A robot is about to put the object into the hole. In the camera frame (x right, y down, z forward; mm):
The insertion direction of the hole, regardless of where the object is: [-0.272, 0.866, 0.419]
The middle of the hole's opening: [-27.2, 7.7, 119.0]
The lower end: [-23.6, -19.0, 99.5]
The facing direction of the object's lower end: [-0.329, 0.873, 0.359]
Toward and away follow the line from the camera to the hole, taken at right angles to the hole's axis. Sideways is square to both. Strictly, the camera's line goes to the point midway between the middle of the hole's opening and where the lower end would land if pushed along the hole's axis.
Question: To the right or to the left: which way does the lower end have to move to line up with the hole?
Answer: right
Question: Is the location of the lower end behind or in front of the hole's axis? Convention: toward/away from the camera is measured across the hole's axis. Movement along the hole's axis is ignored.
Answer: in front
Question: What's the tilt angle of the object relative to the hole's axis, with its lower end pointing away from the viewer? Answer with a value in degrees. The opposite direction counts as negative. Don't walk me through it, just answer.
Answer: -3
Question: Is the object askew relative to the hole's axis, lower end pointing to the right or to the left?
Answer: left
